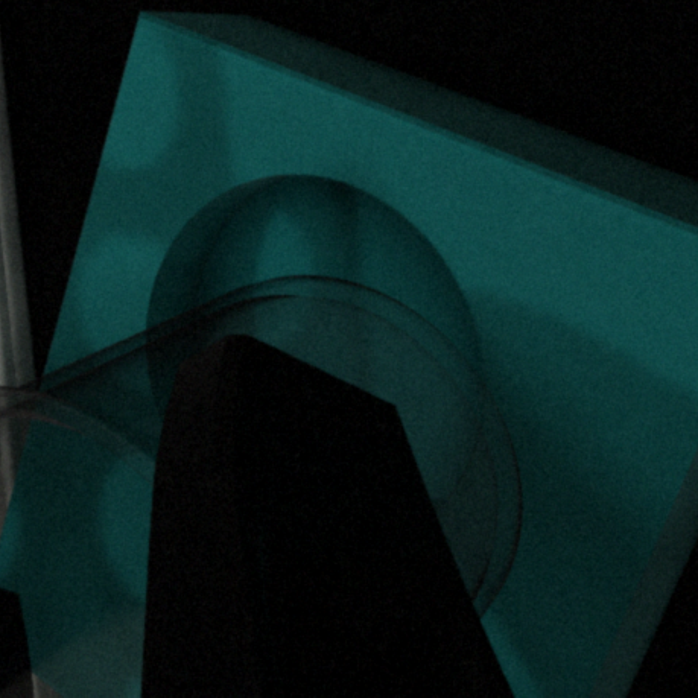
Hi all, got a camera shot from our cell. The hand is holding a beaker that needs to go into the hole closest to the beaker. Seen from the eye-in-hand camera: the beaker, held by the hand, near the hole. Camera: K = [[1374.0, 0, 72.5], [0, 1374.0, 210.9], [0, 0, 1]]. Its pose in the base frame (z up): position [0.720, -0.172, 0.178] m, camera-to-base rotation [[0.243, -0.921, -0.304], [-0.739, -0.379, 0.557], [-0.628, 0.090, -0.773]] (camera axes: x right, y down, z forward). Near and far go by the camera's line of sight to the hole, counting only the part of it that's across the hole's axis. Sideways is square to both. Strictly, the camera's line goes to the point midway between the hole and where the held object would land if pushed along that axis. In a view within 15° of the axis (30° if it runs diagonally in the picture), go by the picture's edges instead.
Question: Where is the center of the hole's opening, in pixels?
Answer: [300, 365]
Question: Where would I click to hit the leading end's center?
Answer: [339, 459]
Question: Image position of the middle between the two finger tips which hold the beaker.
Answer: [87, 496]
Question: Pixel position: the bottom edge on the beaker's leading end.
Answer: [428, 636]
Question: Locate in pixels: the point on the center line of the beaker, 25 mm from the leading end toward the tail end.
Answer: [225, 538]
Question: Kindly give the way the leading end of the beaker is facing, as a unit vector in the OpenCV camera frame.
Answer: [0.63, -0.20, 0.75]
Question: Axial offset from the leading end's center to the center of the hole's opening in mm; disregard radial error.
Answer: 5.5 mm
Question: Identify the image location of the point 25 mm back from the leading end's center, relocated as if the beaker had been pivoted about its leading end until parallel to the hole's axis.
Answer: [225, 513]
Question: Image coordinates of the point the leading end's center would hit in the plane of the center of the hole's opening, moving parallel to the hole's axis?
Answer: [360, 449]
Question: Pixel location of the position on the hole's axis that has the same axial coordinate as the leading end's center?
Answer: [278, 372]
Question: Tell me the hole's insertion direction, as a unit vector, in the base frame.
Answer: [0.00, 0.00, -1.00]
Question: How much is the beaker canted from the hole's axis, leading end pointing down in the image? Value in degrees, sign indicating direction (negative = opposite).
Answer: -5
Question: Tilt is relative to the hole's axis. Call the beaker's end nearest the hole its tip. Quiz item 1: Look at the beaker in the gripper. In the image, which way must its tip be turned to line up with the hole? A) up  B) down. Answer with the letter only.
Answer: B
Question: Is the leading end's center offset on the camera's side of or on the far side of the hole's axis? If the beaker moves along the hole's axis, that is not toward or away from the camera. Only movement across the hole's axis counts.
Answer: camera's side
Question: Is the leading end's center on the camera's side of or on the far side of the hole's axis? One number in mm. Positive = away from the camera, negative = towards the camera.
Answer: -3.1
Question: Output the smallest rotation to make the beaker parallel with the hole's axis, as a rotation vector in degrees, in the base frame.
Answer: [-2, 6, 0]
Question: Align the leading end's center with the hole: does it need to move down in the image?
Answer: no
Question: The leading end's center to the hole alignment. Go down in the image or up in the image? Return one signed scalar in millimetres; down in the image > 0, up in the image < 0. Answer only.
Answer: -12.2
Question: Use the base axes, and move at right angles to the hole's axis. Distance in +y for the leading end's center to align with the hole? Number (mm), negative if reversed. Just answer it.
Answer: 11.0
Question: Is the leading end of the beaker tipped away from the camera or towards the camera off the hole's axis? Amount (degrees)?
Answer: 3° towards
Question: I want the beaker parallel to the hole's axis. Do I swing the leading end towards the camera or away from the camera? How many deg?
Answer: 3° away
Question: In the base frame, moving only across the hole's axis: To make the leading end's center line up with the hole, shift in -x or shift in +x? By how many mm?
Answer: 6.1 mm +x
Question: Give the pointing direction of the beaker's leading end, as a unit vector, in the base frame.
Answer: [0.11, 0.03, -0.99]
